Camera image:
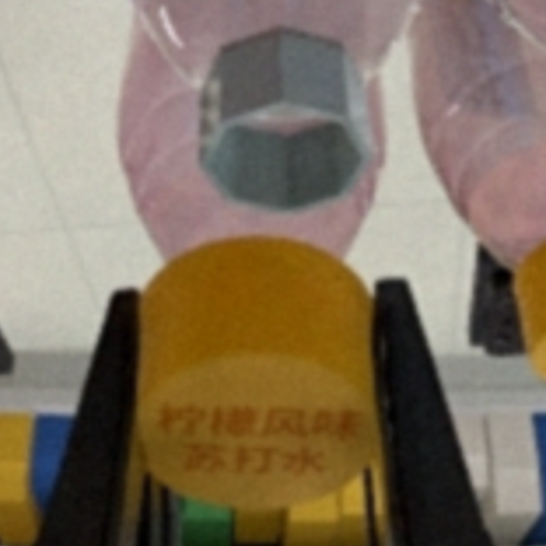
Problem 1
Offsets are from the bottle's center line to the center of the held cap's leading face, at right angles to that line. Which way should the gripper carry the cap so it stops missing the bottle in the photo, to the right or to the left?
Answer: It should carry it to the right.
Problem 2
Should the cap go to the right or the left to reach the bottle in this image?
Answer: The right
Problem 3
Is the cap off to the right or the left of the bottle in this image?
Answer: The left
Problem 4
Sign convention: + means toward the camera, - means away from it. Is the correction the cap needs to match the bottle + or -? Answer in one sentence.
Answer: The correction is -.
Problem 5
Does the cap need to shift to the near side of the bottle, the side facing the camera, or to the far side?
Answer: far
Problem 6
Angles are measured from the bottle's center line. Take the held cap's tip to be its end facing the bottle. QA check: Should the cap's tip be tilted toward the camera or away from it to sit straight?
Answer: The tip should be tilted 13° toward the camera.
